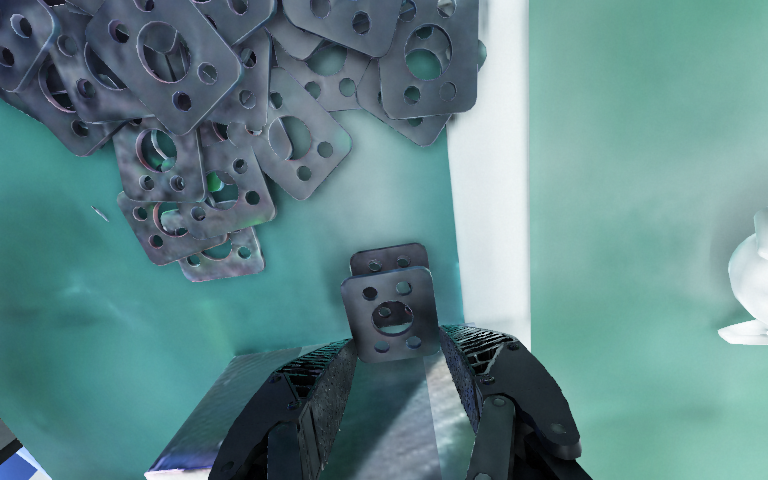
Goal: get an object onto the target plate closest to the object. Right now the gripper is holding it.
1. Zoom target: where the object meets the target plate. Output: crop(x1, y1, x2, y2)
crop(300, 200, 490, 390)
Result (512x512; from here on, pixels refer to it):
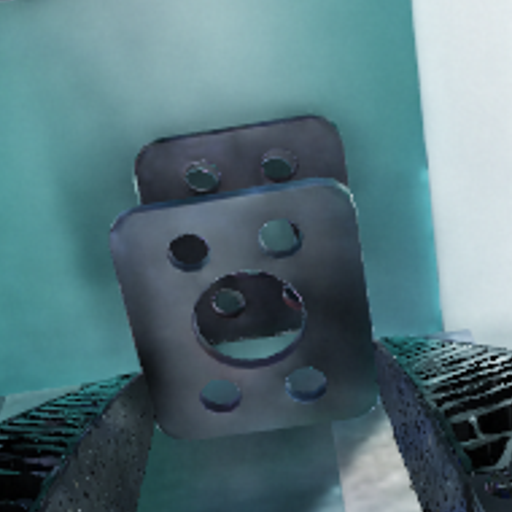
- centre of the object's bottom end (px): [249, 313]
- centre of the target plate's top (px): [252, 238]
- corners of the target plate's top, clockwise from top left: [126, 146], [340, 112], [369, 322], [175, 349]
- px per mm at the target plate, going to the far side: 3.5
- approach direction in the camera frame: [0.02, -0.32, 0.95]
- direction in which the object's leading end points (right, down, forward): [0.02, -0.31, 0.95]
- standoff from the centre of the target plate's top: 27.9 mm
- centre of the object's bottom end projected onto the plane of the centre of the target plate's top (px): [248, 248]

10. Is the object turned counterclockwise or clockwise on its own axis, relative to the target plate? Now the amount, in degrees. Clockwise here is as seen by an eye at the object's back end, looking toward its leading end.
0 deg

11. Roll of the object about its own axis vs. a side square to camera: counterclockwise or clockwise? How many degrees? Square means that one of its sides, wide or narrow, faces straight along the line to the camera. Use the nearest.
counterclockwise, 9 deg

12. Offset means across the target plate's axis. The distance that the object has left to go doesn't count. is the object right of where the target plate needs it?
no

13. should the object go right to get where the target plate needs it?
yes

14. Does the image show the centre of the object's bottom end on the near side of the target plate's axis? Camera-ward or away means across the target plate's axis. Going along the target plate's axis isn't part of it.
no

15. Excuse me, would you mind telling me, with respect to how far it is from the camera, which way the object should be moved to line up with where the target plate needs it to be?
Nearer the camera
